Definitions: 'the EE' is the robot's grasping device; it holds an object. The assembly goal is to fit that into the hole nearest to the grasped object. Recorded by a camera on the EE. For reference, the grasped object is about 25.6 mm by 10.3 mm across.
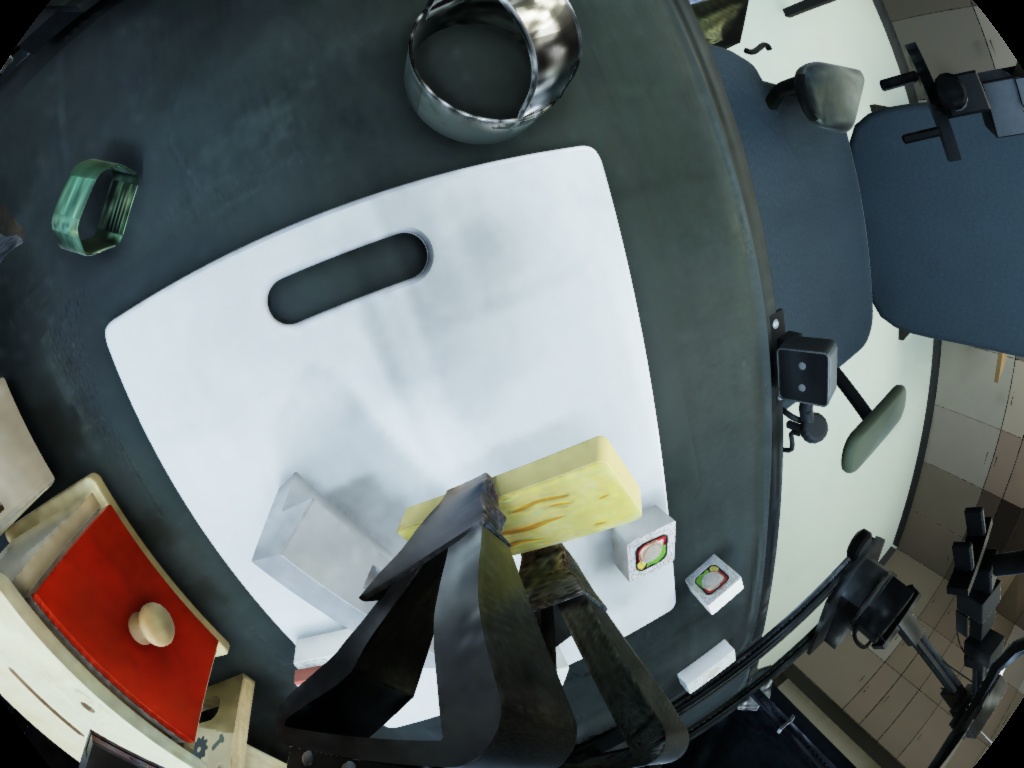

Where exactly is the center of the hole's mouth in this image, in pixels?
(392, 593)

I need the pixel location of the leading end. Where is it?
(423, 540)

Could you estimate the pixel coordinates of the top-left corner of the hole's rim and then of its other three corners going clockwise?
(372, 564), (418, 597), (411, 619), (362, 587)

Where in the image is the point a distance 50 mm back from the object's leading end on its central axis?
(543, 505)

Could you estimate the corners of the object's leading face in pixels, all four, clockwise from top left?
(404, 508), (450, 548), (442, 570), (394, 531)

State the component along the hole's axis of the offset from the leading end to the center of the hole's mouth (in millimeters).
28.2 mm

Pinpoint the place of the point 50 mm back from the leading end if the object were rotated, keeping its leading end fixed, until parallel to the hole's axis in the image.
(543, 506)

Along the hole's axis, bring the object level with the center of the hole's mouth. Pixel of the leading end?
(376, 551)

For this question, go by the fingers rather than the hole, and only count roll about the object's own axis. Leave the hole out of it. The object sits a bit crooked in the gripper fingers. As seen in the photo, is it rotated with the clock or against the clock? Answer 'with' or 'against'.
with

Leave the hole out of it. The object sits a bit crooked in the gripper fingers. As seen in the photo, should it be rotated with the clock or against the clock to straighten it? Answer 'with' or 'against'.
against

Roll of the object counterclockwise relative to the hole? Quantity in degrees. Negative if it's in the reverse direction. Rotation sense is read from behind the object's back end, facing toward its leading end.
-1.0

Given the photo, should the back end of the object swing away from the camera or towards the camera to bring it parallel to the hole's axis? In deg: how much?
towards, 0.7°

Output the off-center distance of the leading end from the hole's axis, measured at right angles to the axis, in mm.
17.9 mm
